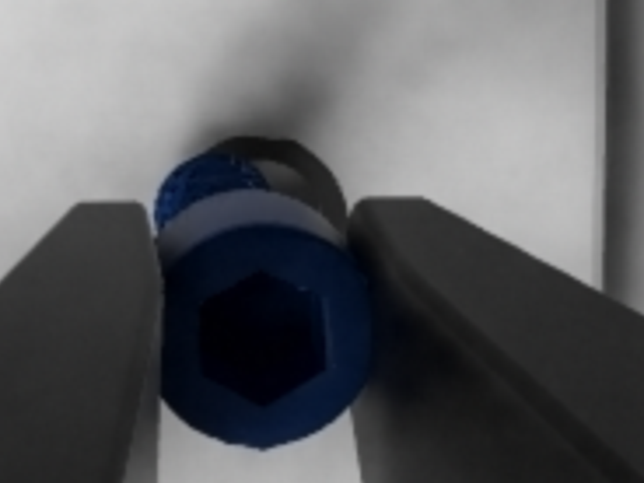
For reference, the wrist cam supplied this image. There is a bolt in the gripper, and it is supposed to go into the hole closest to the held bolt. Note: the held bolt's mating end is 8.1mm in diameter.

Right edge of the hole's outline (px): (323, 223)
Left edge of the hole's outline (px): (194, 221)
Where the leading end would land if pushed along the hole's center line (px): (214, 202)
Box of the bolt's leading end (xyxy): [152, 150, 275, 268]
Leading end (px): (213, 209)
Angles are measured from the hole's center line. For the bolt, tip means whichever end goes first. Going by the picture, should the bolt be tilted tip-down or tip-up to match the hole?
tip-down
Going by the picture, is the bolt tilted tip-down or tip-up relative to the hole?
tip-up
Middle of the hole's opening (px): (258, 222)
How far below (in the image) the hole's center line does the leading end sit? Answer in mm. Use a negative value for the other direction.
-1.4
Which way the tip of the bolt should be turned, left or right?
It should be turned to the right.
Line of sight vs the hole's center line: 9 degrees
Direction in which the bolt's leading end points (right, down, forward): [0.00, -0.22, 0.97]
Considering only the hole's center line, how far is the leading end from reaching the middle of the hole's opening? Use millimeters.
Hard to tell from nearly end-on: probably 0 to 10 mm. A side view would help.
